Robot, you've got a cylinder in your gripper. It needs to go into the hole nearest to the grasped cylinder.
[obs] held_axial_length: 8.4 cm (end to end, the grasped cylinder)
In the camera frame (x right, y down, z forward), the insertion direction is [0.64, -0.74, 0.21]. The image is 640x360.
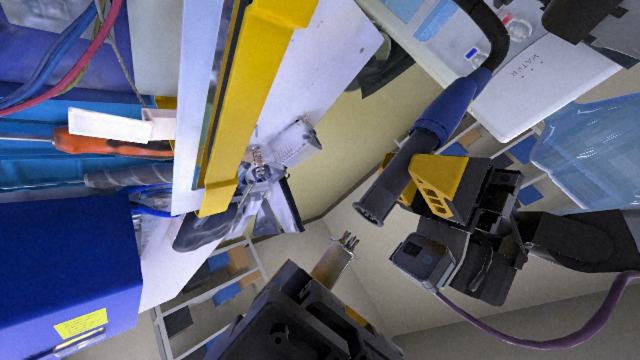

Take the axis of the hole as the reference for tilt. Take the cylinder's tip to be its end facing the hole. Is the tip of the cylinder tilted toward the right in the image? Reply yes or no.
no
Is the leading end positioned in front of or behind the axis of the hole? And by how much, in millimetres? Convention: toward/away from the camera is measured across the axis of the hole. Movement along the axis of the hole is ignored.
Can't tell exactly from this view: somewhere between 6.0 mm behind and 23.0 mm behind. A closer look or another angle would help.
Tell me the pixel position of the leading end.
(353,235)
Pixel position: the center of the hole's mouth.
(366,215)
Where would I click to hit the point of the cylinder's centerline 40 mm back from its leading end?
(324,275)
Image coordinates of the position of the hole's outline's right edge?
(377,224)
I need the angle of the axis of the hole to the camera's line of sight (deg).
78°
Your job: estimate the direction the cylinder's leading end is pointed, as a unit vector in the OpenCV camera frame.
[0.62, -0.74, 0.27]
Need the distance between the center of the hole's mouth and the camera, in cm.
17.7 cm
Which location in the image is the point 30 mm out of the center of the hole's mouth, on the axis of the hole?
(344,245)
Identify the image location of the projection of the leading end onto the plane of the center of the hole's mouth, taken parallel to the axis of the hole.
(365,218)
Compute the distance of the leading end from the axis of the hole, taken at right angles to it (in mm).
12.0 mm
